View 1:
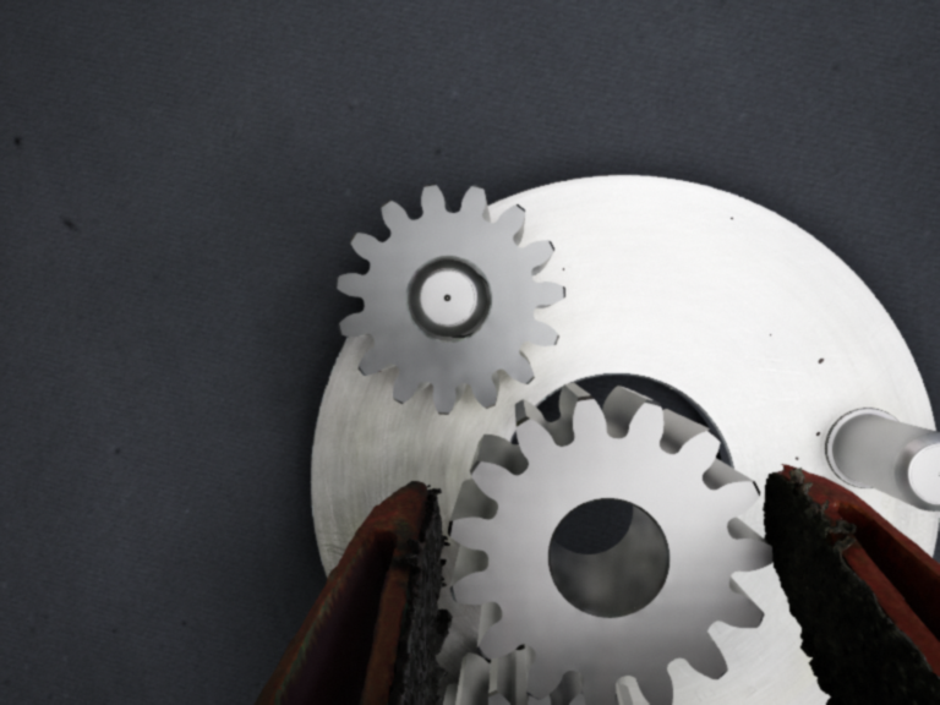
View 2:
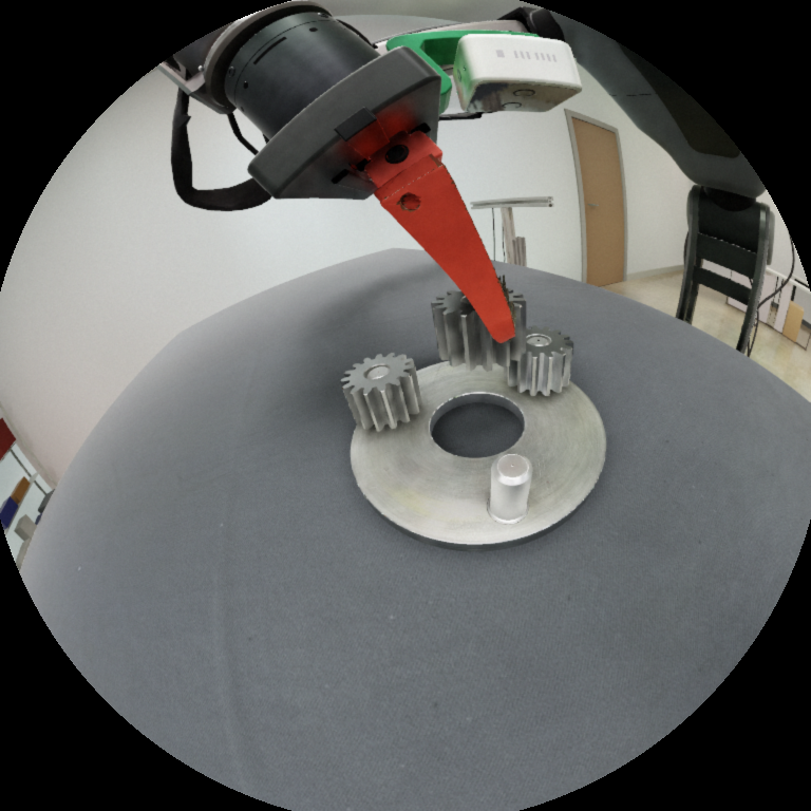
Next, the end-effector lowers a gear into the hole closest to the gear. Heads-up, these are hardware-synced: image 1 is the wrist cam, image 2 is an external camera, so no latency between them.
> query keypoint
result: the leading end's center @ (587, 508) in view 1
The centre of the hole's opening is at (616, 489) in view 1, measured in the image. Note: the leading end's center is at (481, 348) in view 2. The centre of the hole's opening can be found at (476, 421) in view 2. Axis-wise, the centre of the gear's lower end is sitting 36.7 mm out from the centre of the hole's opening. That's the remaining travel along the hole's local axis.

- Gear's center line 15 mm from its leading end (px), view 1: (598, 535)
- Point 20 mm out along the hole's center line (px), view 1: (632, 514)
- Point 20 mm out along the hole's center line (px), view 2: (474, 390)
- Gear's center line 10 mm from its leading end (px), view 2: (480, 329)
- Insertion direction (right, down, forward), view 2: [0.20, 0.78, 0.59]
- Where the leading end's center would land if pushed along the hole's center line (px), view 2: (485, 407)
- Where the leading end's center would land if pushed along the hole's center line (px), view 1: (569, 463)
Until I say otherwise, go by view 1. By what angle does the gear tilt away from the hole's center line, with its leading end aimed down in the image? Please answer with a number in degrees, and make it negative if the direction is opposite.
1
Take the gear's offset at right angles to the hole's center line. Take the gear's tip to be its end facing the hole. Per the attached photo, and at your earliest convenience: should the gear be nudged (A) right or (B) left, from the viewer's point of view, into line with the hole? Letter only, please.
A
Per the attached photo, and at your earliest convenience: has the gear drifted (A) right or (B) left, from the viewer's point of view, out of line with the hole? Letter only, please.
B
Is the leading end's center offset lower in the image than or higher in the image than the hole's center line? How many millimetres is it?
5.5 mm higher
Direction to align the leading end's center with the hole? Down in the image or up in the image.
Down
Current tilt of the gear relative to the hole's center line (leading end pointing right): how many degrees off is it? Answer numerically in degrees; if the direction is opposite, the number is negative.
0
